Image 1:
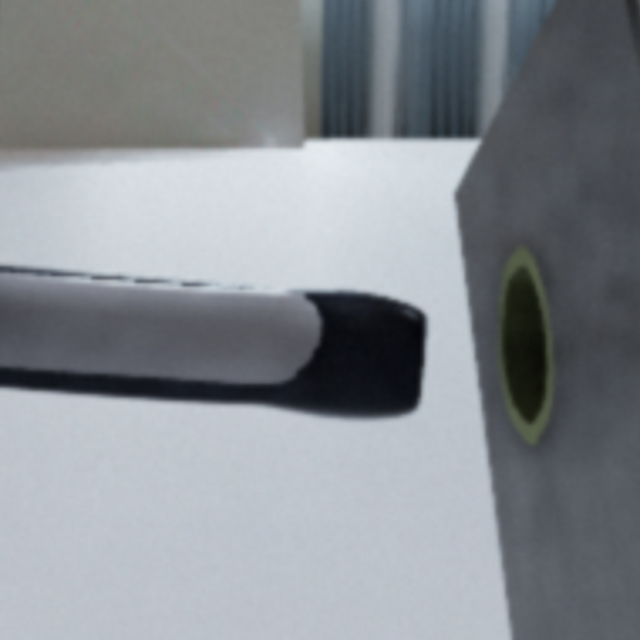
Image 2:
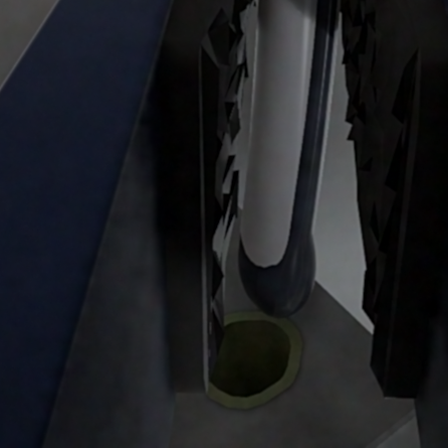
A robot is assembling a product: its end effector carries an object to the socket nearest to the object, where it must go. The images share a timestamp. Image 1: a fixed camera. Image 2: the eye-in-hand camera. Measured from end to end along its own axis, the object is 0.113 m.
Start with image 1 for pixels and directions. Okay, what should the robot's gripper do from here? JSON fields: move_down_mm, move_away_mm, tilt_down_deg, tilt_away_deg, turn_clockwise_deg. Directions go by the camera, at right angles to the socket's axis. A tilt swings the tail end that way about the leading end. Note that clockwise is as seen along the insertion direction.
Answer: {"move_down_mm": -1.1, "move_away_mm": -5.6, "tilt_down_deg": 8, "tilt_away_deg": -10, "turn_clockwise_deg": 0}

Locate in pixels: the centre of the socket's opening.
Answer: x=523, y=345

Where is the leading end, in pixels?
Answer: x=422, y=362

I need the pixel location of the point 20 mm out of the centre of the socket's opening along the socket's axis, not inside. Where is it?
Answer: x=279, y=353

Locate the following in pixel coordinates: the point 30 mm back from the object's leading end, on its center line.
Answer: x=65, y=327

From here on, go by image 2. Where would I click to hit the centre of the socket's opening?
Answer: x=246, y=355

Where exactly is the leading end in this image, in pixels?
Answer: x=275, y=294

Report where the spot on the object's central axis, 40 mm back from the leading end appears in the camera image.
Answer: x=289, y=36

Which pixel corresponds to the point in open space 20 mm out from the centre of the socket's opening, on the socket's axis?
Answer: x=217, y=234

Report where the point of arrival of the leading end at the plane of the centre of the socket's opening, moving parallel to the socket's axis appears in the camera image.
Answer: x=283, y=335

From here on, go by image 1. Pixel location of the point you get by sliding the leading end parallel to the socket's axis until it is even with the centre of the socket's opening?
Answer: x=505, y=359

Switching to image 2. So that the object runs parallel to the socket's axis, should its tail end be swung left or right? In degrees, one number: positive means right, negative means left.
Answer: -11
